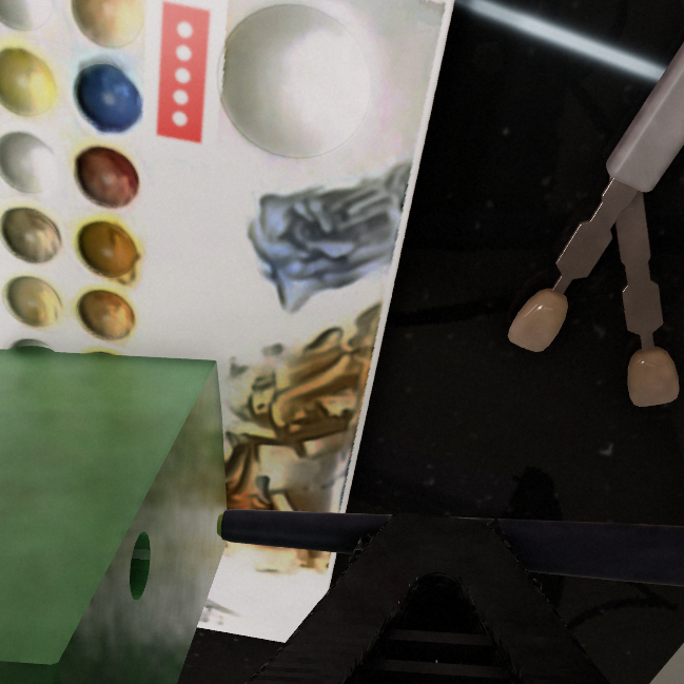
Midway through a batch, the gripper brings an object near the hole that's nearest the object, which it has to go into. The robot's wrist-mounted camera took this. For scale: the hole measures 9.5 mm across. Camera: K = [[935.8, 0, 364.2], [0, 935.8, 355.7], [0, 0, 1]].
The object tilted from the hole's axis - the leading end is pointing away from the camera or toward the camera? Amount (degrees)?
1 deg away
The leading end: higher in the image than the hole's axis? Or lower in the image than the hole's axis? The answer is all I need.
higher
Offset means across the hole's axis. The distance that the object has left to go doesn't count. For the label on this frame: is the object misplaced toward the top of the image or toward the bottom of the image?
Top
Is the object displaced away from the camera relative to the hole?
Yes
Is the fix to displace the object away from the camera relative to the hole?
No
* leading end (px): (219, 524)
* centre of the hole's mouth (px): (140, 565)
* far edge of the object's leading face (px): (222, 525)
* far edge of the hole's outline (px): (149, 565)
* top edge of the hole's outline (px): (144, 531)
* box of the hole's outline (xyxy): [129, 531, 150, 600]
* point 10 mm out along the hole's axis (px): (210, 570)
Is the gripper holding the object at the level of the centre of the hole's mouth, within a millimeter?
no
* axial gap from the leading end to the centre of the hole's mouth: 9.1 mm
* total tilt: 1 deg
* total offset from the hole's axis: 9.9 mm
